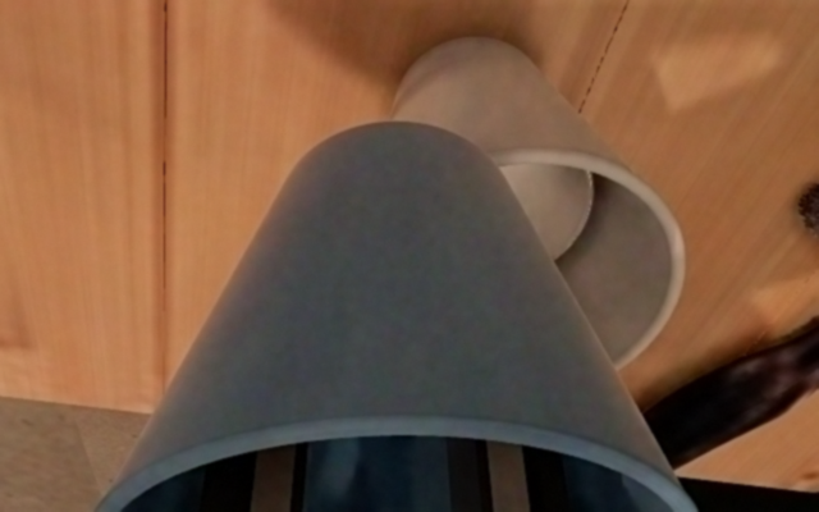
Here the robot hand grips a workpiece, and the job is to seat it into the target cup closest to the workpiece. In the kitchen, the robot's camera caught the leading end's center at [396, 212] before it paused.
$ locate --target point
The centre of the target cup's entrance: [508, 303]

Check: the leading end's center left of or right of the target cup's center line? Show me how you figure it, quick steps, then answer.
Leading end at [396, 212], target cup at [508, 303]
Gap along the axis ≈ 4.8 mm
Pushed straight in, it lands at [395, 200]
Its miss has a component of 98.5 px left
Scale that way ≈ 4.03 px/mm
Offset = 98.5 / 4.03 = 24.4 mm
=> Left
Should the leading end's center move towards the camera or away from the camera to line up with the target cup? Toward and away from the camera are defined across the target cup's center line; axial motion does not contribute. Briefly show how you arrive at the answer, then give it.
Leading end at [396, 212], target cup at [508, 303]
Gap along the axis ≈ 4.8 mm
Pushed straight in, it lands at [395, 200]
Its miss has a component of 115.3 px towards the camera
Scale that way ≈ 3.02 px/mm
Offset = 115.3 / 3.02 = 38.2 mm
=> Away
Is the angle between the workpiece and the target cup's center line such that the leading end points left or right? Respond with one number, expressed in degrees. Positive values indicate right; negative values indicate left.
1
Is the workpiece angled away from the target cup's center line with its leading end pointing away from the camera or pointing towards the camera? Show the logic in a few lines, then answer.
Leading end at [396, 212]
50 mm back along its center line: [395, 402]
If it were straight, that would be at [399, 392]
The difference has a component of 10.1 px away from the camera
At about 3.66 px/mm, that's 10.1 / 3.66 = 2.8 mm
Its back end leans asin(2.8 / 50) = 3° that way, so its leading end points towards the camera
=> Towards
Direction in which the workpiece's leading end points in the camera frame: [-0.01, -0.70, 0.72]
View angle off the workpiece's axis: 41 degrees
